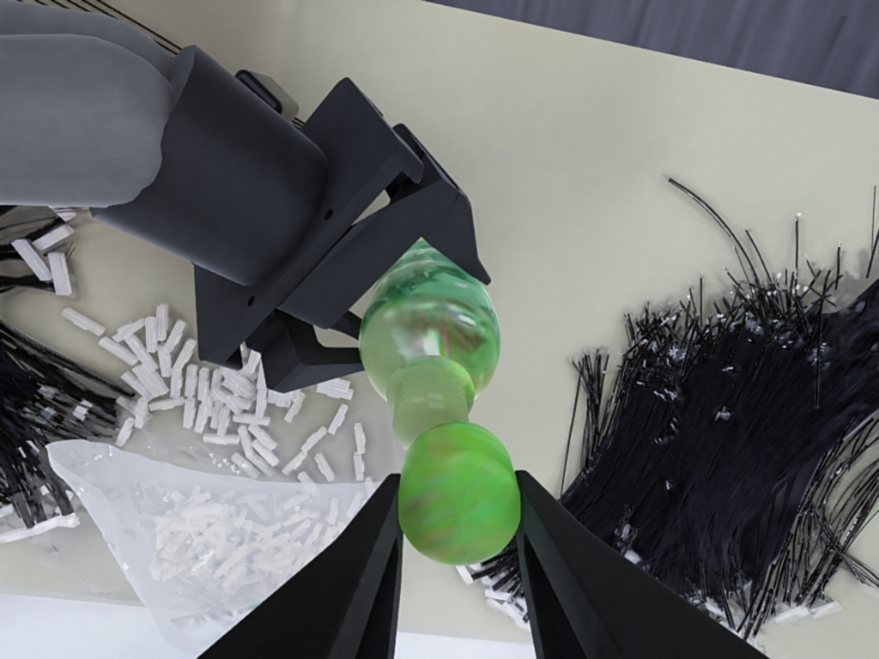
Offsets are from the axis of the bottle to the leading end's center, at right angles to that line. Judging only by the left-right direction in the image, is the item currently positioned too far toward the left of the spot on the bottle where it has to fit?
No
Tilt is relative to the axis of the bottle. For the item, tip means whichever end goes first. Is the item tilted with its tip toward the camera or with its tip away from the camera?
It's tilted 13.3° with its tip away from the camera.
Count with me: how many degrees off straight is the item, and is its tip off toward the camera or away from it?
13.3 degrees, away from the camera.
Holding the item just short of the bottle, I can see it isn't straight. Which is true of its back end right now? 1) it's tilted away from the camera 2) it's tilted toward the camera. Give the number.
2
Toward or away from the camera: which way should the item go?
Toward the camera
